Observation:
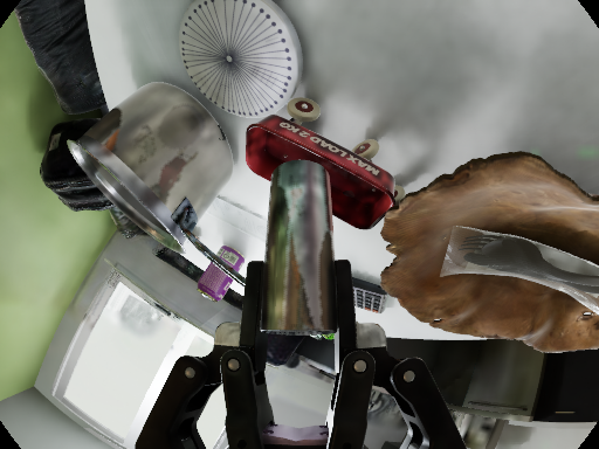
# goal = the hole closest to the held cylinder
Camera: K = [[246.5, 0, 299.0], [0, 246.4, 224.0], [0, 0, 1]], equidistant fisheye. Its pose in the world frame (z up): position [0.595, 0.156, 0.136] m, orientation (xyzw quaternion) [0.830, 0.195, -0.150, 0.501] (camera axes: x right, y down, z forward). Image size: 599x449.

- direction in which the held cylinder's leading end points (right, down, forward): [0.01, -0.87, 0.48]
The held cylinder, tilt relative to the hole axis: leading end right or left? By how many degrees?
25° left
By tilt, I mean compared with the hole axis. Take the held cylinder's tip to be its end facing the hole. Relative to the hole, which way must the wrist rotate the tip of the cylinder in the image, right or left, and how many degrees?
Right, 25 degrees
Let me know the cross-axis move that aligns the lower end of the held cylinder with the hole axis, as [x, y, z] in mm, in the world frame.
[5.1, -11.2, 0.0]
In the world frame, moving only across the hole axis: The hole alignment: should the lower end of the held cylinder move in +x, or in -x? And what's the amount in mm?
5 mm +x
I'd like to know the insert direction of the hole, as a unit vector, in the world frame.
[0.00, 0.00, -1.00]
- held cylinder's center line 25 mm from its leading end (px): (300, 218)
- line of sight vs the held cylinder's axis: 50°
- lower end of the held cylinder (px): (300, 179)
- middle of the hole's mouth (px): (312, 181)
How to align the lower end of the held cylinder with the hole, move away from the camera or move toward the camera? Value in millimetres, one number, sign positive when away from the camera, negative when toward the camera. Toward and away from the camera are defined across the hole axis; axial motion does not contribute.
10
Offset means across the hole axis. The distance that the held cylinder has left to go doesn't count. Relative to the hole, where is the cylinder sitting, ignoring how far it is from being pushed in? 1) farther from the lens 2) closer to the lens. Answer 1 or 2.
2
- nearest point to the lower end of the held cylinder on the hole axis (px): (304, 194)
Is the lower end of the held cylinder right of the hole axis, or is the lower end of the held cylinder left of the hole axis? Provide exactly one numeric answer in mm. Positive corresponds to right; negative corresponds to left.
-7
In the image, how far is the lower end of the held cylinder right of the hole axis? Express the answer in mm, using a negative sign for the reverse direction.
-7
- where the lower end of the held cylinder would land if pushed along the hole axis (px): (309, 166)
